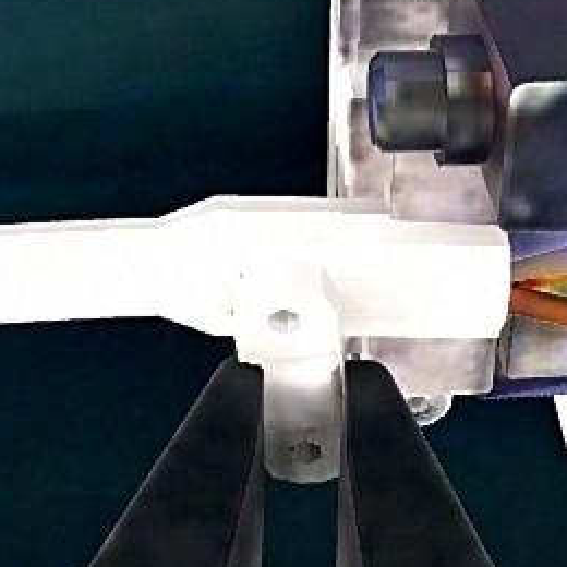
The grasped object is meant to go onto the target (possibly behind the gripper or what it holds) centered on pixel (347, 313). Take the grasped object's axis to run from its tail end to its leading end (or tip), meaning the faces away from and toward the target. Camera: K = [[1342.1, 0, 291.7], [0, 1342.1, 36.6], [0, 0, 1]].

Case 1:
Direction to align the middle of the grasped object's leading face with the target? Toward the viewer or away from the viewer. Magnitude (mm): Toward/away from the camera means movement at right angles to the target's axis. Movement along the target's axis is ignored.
Away, 2.4 mm
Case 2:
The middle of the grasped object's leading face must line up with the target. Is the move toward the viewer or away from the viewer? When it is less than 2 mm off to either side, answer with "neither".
Away
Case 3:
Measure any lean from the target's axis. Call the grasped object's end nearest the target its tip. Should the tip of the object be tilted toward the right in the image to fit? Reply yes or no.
no
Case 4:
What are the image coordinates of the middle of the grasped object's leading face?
[297, 361]
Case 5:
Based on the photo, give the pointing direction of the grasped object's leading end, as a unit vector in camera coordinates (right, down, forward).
[0.04, -0.52, 0.85]
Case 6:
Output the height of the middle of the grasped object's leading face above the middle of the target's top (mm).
7.2 mm
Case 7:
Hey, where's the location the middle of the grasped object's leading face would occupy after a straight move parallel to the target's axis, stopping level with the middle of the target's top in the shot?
[290, 298]
